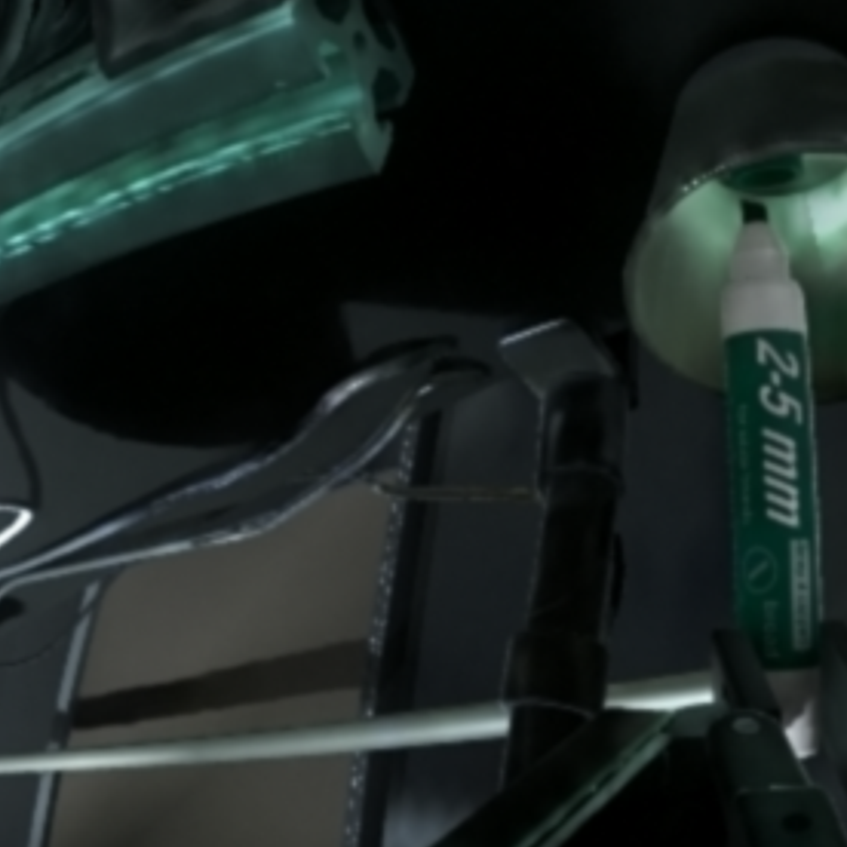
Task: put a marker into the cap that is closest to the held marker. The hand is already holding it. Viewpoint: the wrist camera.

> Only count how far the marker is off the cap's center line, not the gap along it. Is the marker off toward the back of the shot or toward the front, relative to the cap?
Toward the front
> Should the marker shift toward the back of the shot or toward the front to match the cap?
Toward the back
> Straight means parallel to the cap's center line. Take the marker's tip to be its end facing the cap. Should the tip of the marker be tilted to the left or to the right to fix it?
The tip should be tilted to the left.
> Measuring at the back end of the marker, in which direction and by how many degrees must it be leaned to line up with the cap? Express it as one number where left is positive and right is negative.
-4°
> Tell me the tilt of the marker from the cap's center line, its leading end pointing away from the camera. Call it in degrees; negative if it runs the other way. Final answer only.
6
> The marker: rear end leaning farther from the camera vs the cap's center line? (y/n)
No
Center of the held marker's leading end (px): [750, 200]
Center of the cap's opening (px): [767, 178]
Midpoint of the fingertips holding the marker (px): [777, 665]
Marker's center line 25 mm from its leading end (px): [759, 312]
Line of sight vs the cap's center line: 72°
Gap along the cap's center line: 5.6 mm
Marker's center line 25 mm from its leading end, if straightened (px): [768, 314]
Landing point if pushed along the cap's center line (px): [746, 175]
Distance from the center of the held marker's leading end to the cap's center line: 5.9 mm
